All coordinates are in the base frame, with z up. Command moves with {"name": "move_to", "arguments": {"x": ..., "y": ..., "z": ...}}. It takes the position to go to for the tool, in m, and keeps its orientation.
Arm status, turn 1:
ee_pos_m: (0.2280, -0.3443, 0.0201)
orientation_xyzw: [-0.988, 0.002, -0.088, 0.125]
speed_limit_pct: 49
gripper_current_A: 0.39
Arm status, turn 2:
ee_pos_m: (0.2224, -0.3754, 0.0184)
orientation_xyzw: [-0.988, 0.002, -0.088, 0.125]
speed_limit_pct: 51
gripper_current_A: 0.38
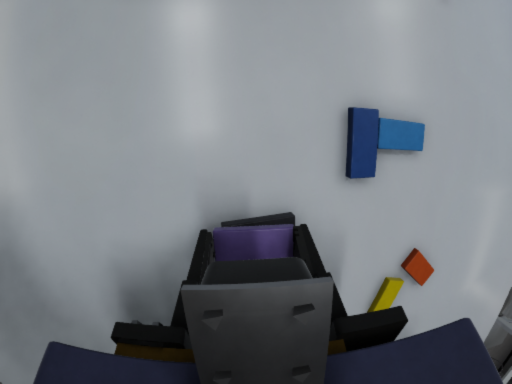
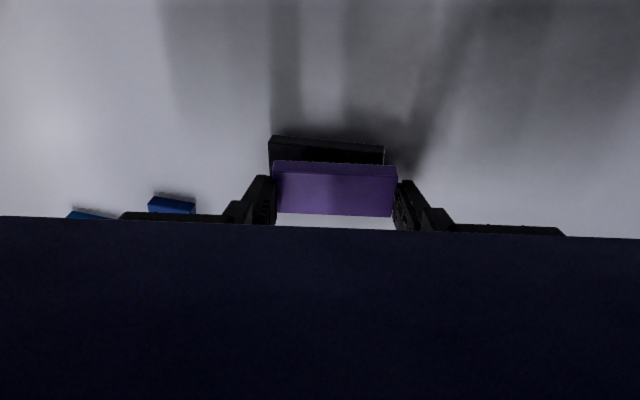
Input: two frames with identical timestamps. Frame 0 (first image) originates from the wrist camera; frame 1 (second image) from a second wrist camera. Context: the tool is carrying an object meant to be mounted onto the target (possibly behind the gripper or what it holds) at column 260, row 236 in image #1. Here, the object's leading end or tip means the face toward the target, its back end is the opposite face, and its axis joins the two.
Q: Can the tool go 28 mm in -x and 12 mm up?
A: {"name": "move_to", "arguments": {"x": 0.1944, "y": -0.3754, "z": 0.0304}}
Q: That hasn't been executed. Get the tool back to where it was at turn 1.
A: {"name": "move_to", "arguments": {"x": 0.2280, "y": -0.3443, "z": 0.0201}}
